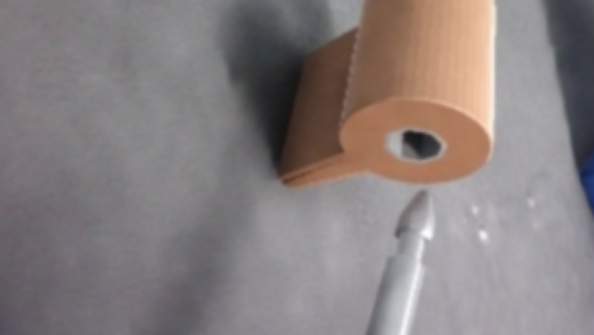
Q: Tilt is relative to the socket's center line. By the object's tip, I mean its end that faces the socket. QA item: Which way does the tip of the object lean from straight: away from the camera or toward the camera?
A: The tip leans 10° away from the camera.
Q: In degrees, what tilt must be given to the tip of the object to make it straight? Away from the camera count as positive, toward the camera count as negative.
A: -10°
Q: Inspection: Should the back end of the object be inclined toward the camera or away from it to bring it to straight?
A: The back end should be inclined 10° away from the camera.
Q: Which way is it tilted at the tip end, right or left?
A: right
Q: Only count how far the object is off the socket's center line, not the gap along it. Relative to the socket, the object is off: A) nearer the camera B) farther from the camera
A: B
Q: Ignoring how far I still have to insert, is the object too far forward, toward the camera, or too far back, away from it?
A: It's too far back.
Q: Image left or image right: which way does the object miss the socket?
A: Image right
